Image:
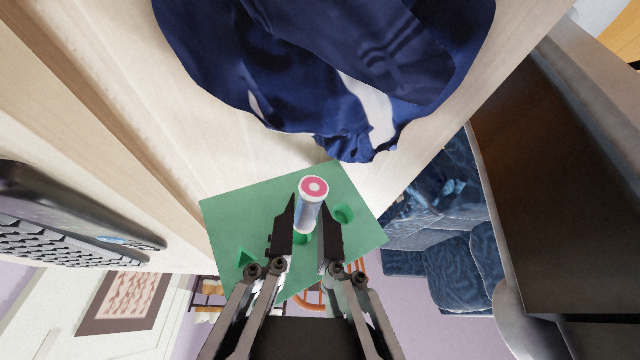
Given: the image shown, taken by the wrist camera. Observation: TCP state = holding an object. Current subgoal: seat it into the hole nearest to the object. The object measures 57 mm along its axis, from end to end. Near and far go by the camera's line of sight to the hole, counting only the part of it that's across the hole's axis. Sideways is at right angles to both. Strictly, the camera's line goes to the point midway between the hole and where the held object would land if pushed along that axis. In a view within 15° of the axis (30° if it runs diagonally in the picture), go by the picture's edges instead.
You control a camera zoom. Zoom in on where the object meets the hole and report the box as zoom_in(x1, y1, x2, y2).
zoom_in(250, 150, 350, 250)
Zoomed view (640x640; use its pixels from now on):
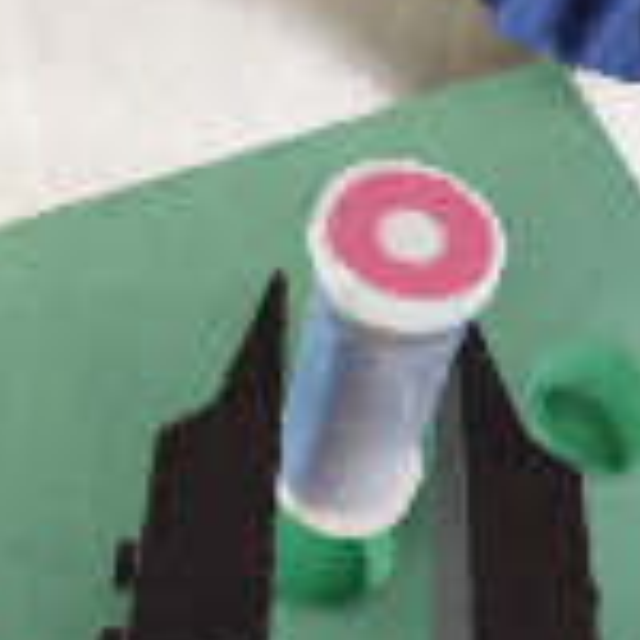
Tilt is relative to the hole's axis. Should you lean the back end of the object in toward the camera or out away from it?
toward
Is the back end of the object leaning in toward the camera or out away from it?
away
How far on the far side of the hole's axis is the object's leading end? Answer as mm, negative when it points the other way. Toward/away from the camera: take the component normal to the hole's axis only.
2.5
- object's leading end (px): (340, 471)
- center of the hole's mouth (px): (315, 531)
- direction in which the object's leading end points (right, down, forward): [-0.22, 0.62, 0.75]
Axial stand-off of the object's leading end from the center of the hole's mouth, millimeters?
Can't tell exactly at this size: probably 9 to 31 mm. A closer look would help.
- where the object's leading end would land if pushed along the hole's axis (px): (320, 516)
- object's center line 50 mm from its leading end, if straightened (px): (413, 309)
